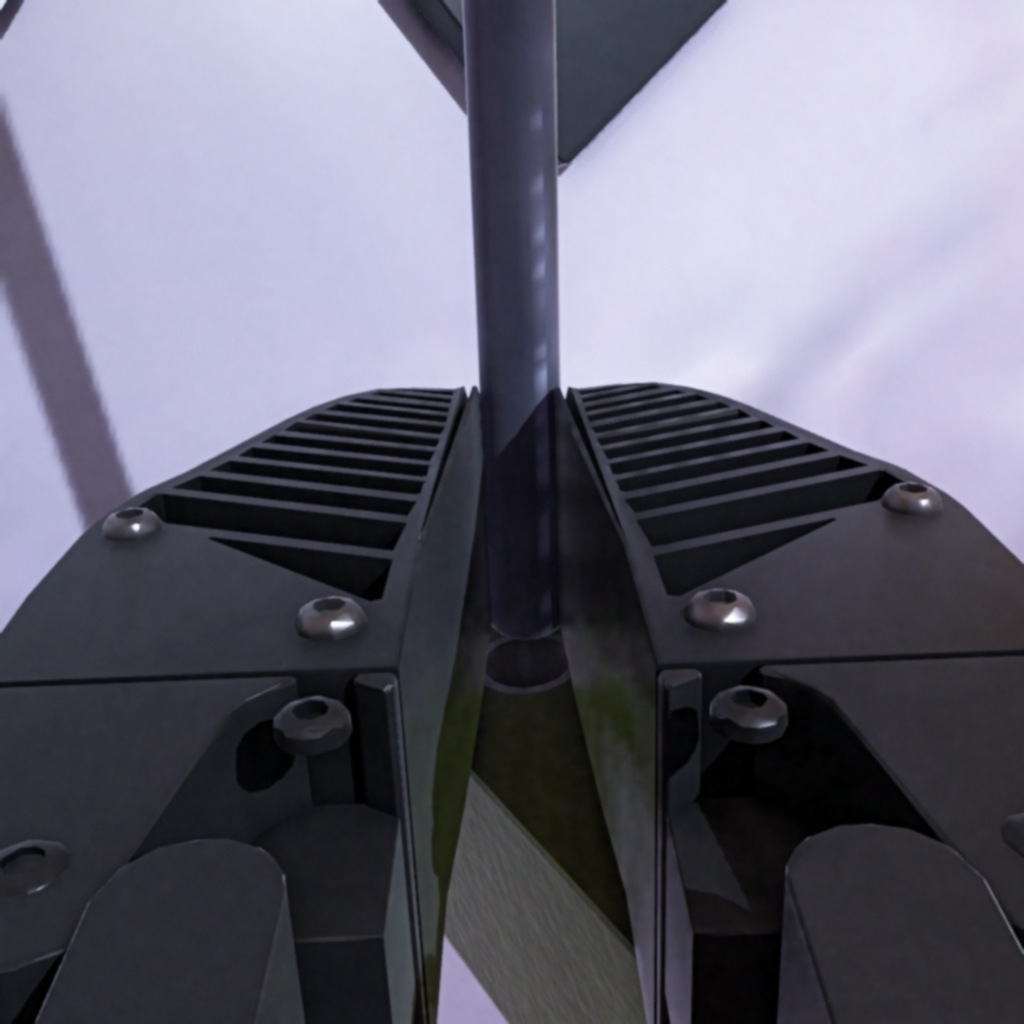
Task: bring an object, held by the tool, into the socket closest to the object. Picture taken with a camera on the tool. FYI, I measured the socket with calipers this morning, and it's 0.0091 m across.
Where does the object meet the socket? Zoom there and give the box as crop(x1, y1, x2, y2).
crop(370, 350, 770, 750)
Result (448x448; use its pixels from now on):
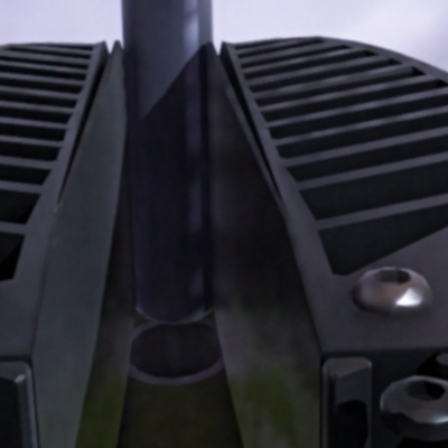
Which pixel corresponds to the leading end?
(175, 307)
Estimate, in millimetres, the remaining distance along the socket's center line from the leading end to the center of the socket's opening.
1.7 mm
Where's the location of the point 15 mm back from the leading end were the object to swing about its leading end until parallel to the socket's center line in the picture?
(158, 169)
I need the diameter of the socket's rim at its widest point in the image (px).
98 px
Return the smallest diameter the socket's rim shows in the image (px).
56 px
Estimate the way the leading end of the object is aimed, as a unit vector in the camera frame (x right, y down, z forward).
[0.03, 0.91, 0.41]
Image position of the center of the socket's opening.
(176, 348)
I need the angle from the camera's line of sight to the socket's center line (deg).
55°
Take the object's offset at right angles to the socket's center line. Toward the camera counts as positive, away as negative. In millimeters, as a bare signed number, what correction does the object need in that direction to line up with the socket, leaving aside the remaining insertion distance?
4.4
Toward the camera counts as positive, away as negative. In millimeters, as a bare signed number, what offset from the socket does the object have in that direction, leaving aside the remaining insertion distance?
-4.4
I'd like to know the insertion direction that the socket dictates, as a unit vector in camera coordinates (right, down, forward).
[0.11, 0.88, 0.46]
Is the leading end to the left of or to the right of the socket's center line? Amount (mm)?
Right, 0.4 mm
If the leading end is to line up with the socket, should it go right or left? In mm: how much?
Left, 0.4 mm
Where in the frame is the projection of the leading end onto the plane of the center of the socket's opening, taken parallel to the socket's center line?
(177, 321)
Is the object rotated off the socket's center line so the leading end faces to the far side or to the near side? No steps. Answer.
Near side
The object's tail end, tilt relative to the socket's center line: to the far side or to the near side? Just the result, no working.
Far side
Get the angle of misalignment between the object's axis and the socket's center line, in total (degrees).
5°
